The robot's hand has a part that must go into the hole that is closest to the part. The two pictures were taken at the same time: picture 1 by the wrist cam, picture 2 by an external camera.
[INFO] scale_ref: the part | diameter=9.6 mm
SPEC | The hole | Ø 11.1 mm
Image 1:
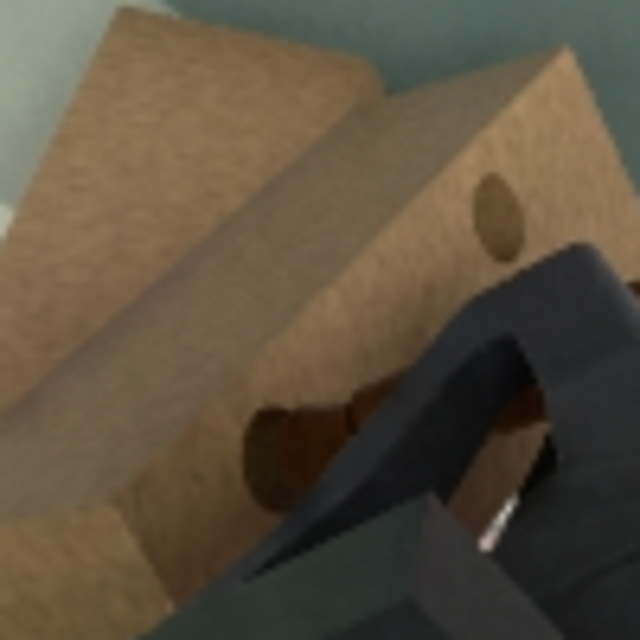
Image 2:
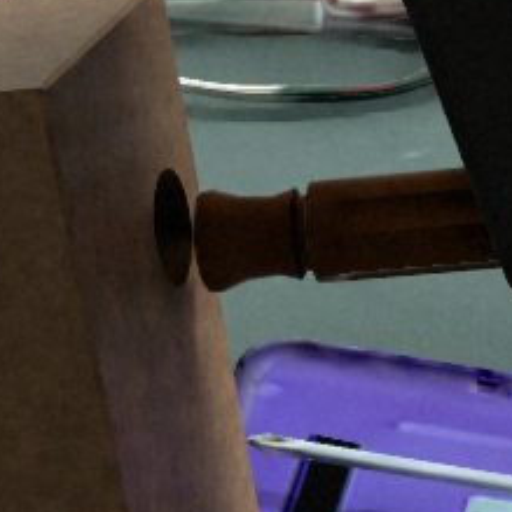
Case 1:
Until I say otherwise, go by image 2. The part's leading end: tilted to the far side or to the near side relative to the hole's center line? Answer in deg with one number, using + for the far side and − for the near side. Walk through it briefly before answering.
Leading end at (202, 242)
20 mm back along its center line: (418, 223)
If it were straight, that would be at (412, 222)
The difference has a component of 7.1 px to the far side
At about 2.8 px/mm, that's 7.1 / 2.8 = 2.5 mm
Its back end leans asin(2.5 / 20) = 7° that way, so its leading end points to the near side
So: -7

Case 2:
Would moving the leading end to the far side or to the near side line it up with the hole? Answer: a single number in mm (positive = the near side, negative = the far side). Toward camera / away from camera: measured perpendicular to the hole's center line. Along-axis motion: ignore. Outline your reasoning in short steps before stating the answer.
Image 2: leading end at (202, 242), hole at (173, 227)
Image 1: leading end at (309, 453), hole at (278, 460)
Let g be the gap along the axis, d the offset away from image 2's camera, and s the offset downward in image 2
s ≈ 1.6 mm
In image 2 it looks 2.6 mm out along the axis: 0.95 g + 0.31 d = 2.6
In image 1 it looks -0.2 mm across the axis (down is positive): -0.98 d - 0.18 s = -0.2
Solving: g = 2.8 mm, d = -0.1 mm
So: -0.1

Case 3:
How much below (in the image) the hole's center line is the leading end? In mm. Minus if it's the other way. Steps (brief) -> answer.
Leading end at (202, 242), hole at (173, 227)
Gap along the axis ≈ 2.7 mm
Pushed straight in, it lands at (174, 244)
Its miss has a component of 17.1 px toward the bottom of the picture
Scale that way ≈ 10.77 px/mm
Offset = 17.1 / 10.77 = 1.6 mm
So: 1.6
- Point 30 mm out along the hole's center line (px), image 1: (522, 416)
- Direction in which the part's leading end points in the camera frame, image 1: [-0.80, 0.31, 0.51]
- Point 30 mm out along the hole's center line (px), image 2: (490, 197)
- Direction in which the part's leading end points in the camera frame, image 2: [-0.96, 0.07, 0.27]
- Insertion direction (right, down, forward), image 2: [-0.92, 0.07, 0.39]
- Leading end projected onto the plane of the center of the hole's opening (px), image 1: (288, 457)

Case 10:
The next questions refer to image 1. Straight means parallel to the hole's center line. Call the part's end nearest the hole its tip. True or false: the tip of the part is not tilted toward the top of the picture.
True

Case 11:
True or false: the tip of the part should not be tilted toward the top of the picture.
False

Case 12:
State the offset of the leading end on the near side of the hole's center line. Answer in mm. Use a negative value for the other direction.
-1.6

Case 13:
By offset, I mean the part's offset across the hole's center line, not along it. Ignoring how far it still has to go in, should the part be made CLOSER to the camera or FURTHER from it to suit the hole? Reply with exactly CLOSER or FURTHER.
CLOSER
